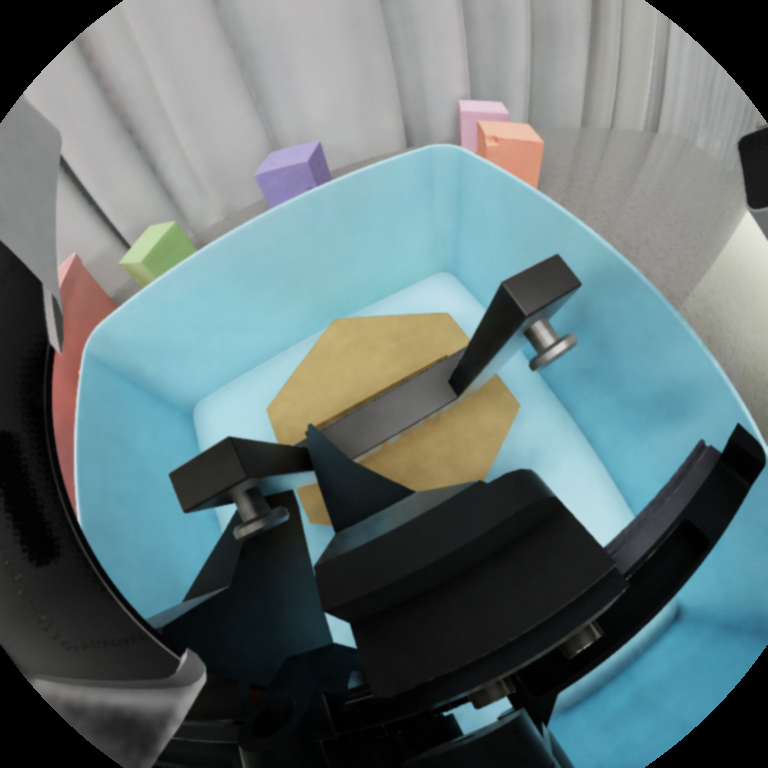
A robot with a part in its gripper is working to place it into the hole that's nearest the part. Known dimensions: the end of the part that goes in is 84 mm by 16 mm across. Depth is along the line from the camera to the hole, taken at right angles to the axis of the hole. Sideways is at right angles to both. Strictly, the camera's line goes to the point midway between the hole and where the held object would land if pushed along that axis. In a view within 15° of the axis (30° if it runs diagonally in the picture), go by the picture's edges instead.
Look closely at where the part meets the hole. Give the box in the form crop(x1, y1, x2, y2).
crop(180, 160, 610, 590)
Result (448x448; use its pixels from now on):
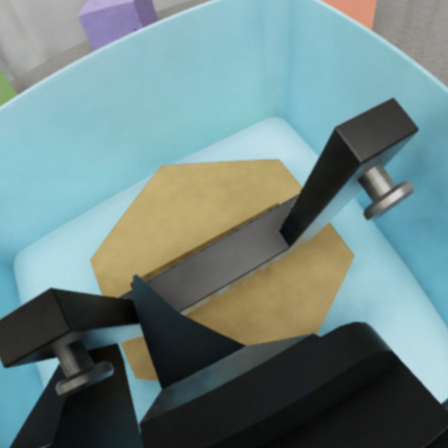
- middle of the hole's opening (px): (214, 259)
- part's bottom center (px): (220, 275)
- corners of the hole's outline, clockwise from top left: (129, 283), (278, 202), (300, 233), (145, 319)
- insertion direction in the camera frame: [0.15, 0.43, 0.89]
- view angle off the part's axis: 6°
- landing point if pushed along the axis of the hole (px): (223, 282)
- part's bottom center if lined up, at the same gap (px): (211, 251)
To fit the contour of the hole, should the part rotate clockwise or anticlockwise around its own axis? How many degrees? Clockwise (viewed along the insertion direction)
clockwise, 1°
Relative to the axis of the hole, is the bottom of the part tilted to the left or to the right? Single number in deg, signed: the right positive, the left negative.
0
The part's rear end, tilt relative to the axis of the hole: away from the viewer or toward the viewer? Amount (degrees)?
toward, 14°
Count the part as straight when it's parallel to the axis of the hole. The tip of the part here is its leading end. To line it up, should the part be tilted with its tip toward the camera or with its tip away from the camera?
Tilt it 14° with its tip toward the camera.
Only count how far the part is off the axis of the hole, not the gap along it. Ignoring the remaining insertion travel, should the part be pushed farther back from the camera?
Yes.
